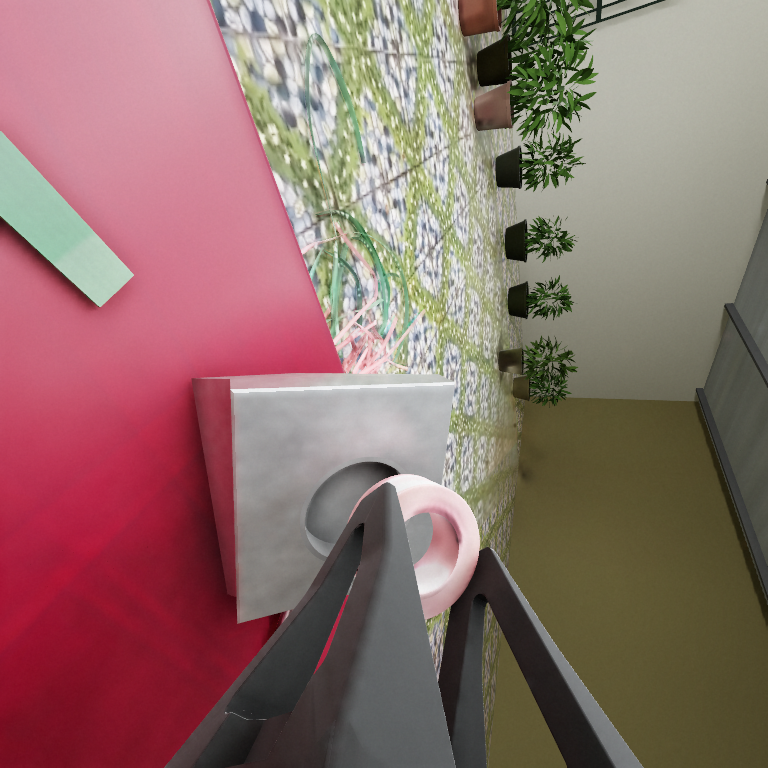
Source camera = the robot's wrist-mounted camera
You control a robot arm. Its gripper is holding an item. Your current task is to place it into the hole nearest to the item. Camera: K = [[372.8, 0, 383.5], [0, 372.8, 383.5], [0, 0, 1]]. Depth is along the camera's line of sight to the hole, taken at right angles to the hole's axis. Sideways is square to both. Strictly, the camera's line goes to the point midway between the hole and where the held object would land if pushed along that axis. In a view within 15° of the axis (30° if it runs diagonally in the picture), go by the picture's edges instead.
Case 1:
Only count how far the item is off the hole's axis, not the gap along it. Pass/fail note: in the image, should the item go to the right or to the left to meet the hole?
To the left
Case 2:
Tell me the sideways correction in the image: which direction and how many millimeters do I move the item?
Left, 9.1 mm
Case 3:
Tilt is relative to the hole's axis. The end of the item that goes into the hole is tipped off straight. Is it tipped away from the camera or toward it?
away
